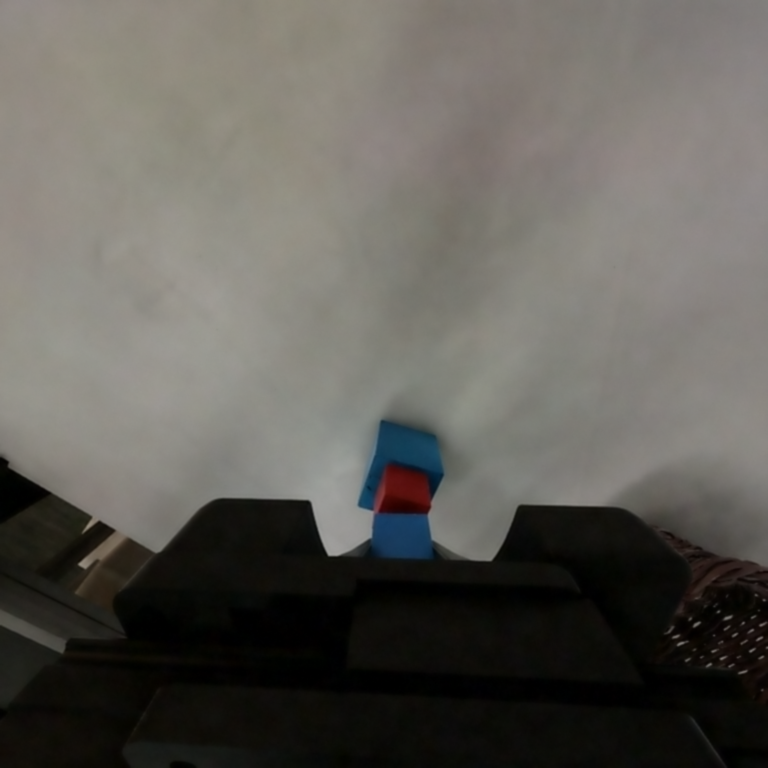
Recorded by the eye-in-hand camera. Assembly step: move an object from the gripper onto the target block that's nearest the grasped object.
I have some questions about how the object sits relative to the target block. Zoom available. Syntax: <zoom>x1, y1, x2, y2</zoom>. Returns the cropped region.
<zoom>340, 470, 450, 580</zoom>
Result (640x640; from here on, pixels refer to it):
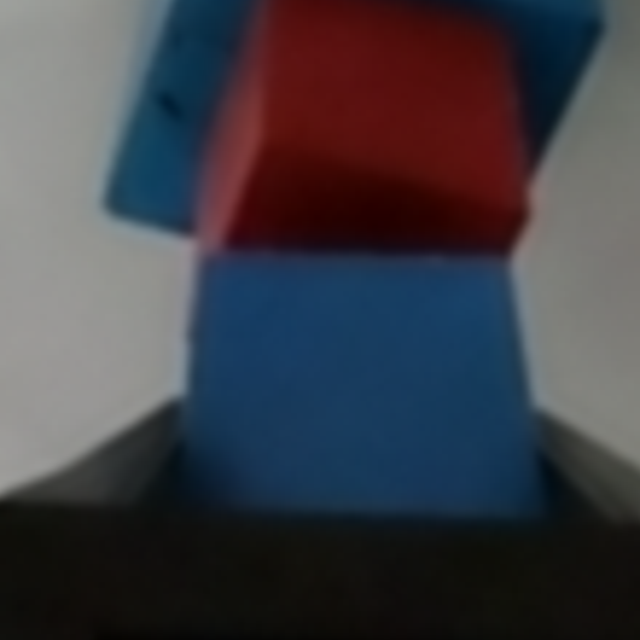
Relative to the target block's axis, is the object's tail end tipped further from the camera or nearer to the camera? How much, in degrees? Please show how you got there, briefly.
If it were straight, the object would be seen about 50° from end-on
It's seen about 44° from end-on
Its tail end leans 50 - 44 = 6° nearer to the camera, so its leading end points further from the camera
Answer: Nearer, 6 degrees
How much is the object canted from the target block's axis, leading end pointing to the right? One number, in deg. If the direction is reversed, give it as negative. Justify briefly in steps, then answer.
Leading end at [353, 378]
10 mm back along its center line: [354, 466]
If it were straight, that would be at [353, 475]
The difference has a component of 1.7 px to the right
At about 11.12 px/mm, that's 1.7 / 11.12 = 0.2 mm
Its tail end leans asin(0.2 / 10) = 1° that way, so its leading end points to the left
Answer: -1
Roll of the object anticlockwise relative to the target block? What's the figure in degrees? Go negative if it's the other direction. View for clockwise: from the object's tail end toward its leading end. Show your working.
Across its leading end, its midline runs from [201, 374] to [506, 382]
Matched to the target block, that would run from [207, 336] to [498, 420]
So it's rolled about 18° anticlockwise
Answer: +18
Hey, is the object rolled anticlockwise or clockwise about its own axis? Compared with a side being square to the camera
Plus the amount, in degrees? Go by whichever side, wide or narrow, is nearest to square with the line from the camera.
Clockwise, 1 degree
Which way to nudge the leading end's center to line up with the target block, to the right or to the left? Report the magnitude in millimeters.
0.0 mm
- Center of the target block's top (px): [353, 283]
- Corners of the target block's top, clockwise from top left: [261, 138], [537, 215], [440, 419], [180, 348]
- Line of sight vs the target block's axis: 47 degrees
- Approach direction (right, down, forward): [0.06, -0.36, 0.93]
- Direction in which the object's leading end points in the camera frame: [0.05, -0.25, 0.97]
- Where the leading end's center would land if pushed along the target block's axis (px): [353, 285]
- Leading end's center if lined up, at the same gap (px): [353, 376]
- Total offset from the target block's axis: 0.2 mm
